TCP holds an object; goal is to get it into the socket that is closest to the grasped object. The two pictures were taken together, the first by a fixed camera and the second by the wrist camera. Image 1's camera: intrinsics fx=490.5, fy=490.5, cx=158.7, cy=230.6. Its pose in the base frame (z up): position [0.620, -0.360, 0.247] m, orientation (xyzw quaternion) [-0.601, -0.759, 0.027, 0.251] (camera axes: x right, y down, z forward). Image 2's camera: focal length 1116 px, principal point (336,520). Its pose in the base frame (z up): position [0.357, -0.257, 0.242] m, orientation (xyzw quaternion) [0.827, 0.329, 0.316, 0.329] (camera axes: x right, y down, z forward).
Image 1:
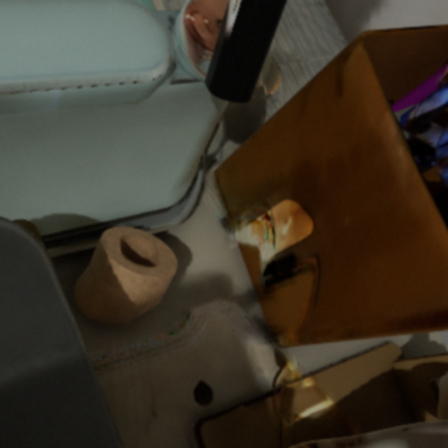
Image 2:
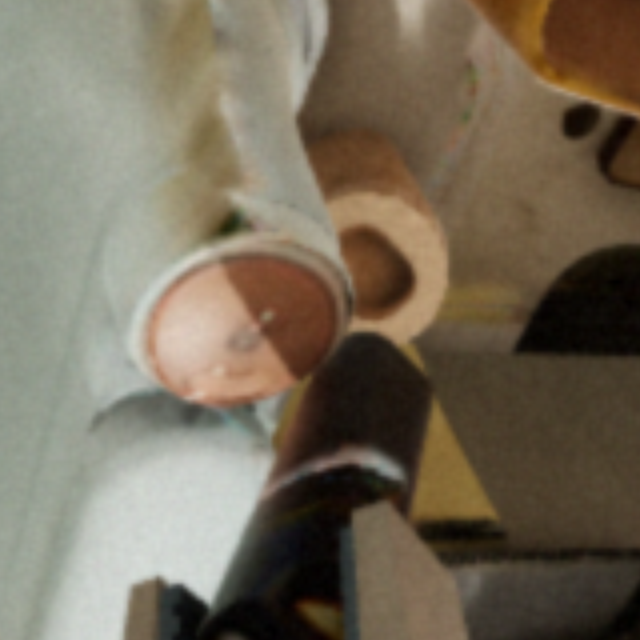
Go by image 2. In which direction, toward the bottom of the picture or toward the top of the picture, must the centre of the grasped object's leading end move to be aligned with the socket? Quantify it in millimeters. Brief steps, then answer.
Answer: Leading end at (375,383), socket at (367,273)
Gap along the axis ≈ 80.2 mm
Pushed straight in, it lands at (395,281)
Its miss has a component of 6.8 px toward the bottom of the picture
Scale that way ≈ 4.21 px/mm
Offset = 6.8 / 4.21 = 1.6 mm
So: up, 1.6 mm
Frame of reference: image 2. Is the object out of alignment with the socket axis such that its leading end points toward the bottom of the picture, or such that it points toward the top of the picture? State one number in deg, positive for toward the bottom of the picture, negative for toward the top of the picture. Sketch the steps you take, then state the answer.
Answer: Leading end at (375,383)
50 mm back along its center line: (325,541)
If it were straight, that would be at (352,499)
The difference has a component of 45.8 px toward the bottom of the picture
At about 6.81 px/mm, that's 45.8 / 6.81 = 6.7 mm
Its back end leans asin(6.7 / 50) = 8° that way, so its leading end points toward the top of the picture
So: -8
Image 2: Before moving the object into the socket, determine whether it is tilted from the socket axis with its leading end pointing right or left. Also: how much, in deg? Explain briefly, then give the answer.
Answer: Leading end at (375,383)
50 mm back along its center line: (325,541)
If it were straight, that would be at (352,499)
The difference has a component of 28.3 px left
At about 7.47 px/mm, that's 28.3 / 7.47 = 3.8 mm
Its back end leans asin(3.8 / 50) = 4° that way, so its leading end points right
So: right, 4°
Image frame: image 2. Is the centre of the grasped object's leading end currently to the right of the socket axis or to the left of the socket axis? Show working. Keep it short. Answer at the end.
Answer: Leading end at (375,383), socket at (367,273)
Gap along the axis ≈ 80.2 mm
Pushed straight in, it lands at (395,281)
Its miss has a component of 28.0 px right
Scale that way ≈ 4.21 px/mm
Offset = 28.0 / 4.21 = 6.7 mm
So: right
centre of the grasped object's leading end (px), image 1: (226,92)
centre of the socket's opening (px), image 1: (139,250)
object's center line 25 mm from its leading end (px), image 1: (249,23)
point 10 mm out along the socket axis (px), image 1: (147,233)
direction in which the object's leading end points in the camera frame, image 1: [-0.24, 0.80, 0.54]
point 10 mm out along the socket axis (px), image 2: (364,283)
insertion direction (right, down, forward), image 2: [0.09, -0.41, 0.91]
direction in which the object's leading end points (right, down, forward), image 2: [0.17, -0.53, 0.83]
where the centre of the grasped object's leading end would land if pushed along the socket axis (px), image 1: (148,259)
